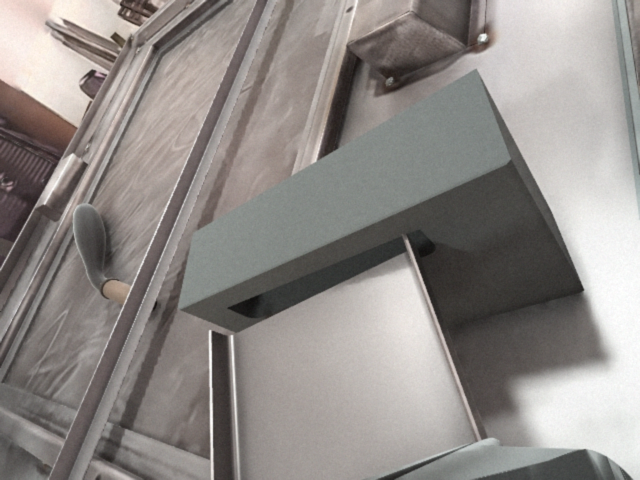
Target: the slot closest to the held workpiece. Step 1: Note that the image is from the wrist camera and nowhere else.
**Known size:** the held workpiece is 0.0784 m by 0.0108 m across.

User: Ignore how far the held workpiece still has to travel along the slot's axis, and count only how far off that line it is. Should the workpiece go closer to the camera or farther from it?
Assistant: Farther
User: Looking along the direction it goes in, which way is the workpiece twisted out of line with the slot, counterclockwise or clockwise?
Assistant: It's twisted 4° clockwise out of line.
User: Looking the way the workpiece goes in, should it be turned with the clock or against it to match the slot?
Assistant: Against it
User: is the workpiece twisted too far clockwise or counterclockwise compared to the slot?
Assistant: clockwise
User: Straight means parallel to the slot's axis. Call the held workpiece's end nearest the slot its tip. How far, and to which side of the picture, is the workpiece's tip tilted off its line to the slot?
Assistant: 9° to the left
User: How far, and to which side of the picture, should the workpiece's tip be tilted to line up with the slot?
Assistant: 9° to the right
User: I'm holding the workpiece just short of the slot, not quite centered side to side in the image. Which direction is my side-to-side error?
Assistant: Leftward.
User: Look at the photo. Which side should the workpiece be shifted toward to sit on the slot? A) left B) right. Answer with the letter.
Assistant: B
